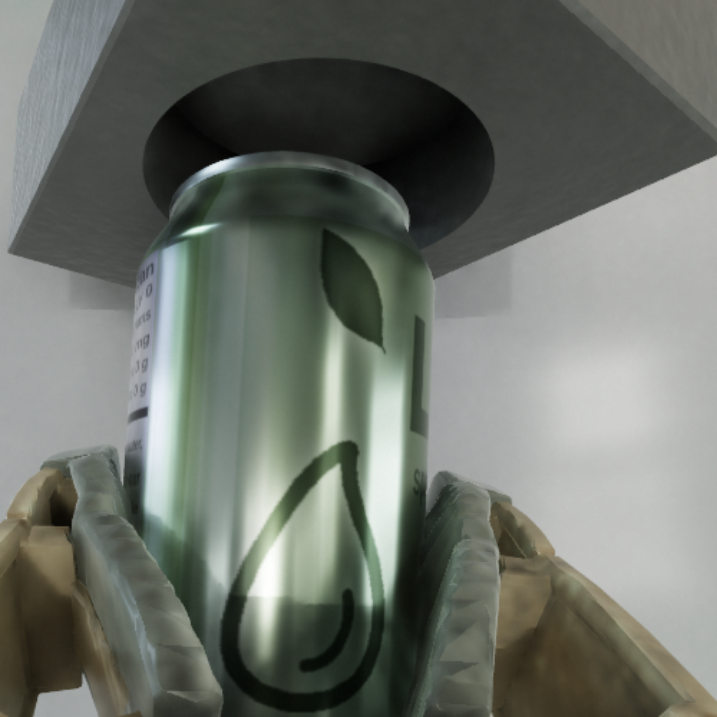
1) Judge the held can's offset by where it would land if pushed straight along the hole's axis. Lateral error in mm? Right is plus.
-5.3 mm

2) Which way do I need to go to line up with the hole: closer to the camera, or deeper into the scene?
Closer to the camera.
